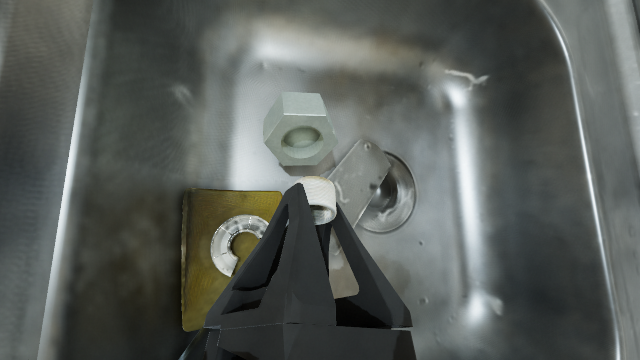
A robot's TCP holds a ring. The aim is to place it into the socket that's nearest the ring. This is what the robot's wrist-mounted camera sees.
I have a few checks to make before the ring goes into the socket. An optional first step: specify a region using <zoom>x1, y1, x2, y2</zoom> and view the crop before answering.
<zoom>240, 100, 370, 230</zoom>
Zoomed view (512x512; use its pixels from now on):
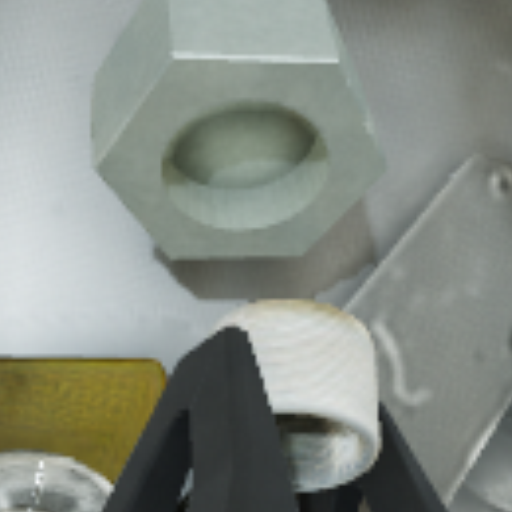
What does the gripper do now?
Swing the ring's rear end 8.9° right, pivoting on its leading end. Move the ring 2.4 mm left and 8.9 mm toward the camera. Then slide it straight in.
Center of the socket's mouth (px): x=246, y=170
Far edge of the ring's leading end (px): x=296, y=395
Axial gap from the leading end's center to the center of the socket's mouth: 37.5 mm
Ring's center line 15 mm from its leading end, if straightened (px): x=302, y=423
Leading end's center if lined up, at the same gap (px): x=270, y=320
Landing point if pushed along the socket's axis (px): x=263, y=201
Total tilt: 8.9°
